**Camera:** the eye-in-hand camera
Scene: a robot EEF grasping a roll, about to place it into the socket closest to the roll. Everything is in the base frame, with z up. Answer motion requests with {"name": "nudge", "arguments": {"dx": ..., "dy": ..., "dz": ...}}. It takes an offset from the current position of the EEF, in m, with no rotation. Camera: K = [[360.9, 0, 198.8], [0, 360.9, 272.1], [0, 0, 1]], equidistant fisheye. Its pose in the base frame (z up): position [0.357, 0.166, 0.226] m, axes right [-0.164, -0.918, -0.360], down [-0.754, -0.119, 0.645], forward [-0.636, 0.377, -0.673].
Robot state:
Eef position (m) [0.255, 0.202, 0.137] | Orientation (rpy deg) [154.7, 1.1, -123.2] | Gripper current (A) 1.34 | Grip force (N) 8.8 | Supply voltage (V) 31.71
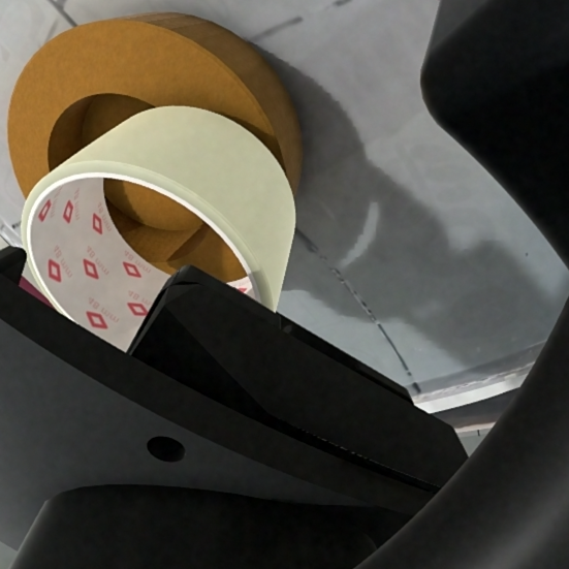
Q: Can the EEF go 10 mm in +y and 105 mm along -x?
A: {"name": "nudge", "arguments": {"dx": -0.105, "dy": 0.010, "dz": 0.000}}
